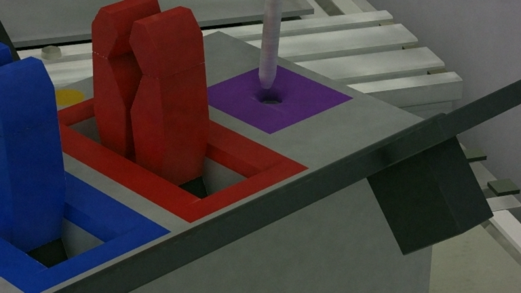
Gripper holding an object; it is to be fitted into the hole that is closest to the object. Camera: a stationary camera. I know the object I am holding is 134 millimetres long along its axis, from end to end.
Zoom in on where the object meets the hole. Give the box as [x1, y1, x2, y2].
[170, 0, 330, 160]
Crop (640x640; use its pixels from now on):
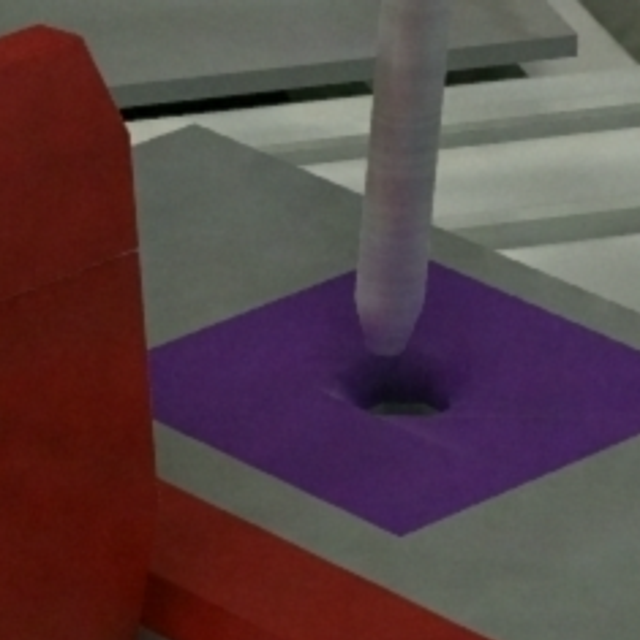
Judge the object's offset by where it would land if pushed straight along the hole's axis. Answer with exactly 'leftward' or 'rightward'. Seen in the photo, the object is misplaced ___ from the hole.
leftward
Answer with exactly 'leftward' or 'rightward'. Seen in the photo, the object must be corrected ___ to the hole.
rightward
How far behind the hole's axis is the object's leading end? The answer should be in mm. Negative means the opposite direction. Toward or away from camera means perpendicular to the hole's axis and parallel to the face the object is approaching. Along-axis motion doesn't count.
3
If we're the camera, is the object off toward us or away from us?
away from us
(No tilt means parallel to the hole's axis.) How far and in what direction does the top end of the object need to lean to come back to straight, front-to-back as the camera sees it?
4° toward the camera
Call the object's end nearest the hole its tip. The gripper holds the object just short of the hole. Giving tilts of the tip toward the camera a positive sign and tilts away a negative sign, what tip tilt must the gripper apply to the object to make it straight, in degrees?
-4°
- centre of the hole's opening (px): (403, 386)
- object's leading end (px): (384, 350)
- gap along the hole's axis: 2 mm
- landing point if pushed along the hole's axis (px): (384, 369)
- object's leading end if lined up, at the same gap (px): (404, 367)
